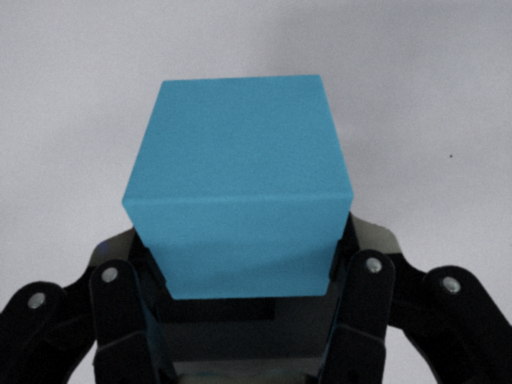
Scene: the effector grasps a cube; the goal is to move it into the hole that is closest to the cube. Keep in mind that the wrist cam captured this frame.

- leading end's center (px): (249, 233)
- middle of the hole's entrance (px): (209, 258)
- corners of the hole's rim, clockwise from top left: (157, 211), (268, 207), (276, 319), (130, 324)
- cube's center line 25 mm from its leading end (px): (245, 197)
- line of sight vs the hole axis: 33 degrees
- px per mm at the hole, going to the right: 2.0
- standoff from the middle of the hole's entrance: 0.0216 m
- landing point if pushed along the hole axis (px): (250, 259)

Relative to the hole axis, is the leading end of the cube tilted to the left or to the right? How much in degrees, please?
1 degree right

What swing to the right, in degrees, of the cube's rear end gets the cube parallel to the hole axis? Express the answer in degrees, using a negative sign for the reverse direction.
1

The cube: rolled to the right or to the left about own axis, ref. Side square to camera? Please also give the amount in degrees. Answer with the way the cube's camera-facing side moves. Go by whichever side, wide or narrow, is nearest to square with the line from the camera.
4 degrees left

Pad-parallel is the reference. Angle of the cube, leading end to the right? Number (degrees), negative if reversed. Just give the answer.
0

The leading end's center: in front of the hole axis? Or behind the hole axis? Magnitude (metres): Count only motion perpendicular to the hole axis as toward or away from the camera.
0.0050 m in front

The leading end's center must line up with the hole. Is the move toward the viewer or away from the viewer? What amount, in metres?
0.0050 m away
